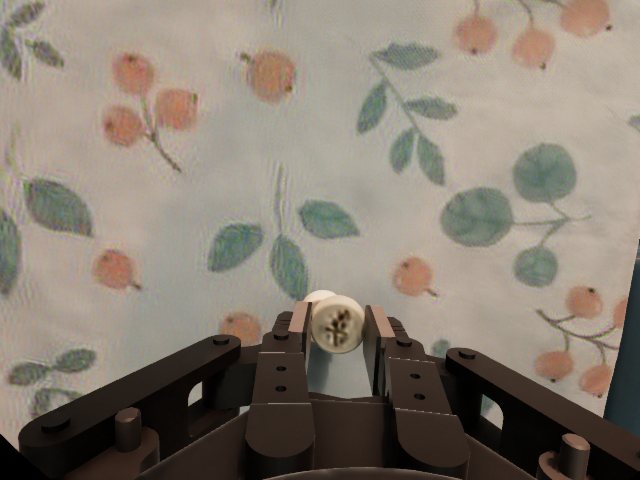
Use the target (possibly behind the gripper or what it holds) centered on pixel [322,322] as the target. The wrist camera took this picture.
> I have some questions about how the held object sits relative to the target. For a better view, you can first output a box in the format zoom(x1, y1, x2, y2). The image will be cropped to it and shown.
zoom(260, 240, 400, 380)
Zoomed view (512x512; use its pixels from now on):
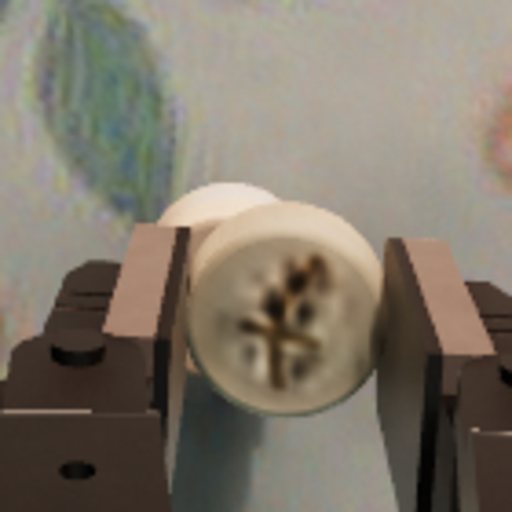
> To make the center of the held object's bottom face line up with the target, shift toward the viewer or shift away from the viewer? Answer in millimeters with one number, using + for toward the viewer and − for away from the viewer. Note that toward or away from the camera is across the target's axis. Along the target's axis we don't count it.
-6.9
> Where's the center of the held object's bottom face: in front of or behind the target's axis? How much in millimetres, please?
6.9 mm in front
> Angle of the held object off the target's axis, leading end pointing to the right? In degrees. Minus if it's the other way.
-1
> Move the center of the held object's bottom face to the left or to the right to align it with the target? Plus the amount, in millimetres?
7.1 mm left
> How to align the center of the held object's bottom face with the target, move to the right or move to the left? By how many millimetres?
7.1 mm left
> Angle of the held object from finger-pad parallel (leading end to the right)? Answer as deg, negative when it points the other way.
+1
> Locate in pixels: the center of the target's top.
(228, 302)
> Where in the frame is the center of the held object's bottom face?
(285, 292)
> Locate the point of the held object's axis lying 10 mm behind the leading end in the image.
(285, 325)
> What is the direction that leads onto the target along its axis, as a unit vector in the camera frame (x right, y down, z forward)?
[0.05, -0.12, 0.99]
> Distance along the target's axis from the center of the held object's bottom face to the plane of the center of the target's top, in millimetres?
14.3 mm
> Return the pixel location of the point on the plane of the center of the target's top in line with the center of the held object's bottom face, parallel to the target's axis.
(285, 257)
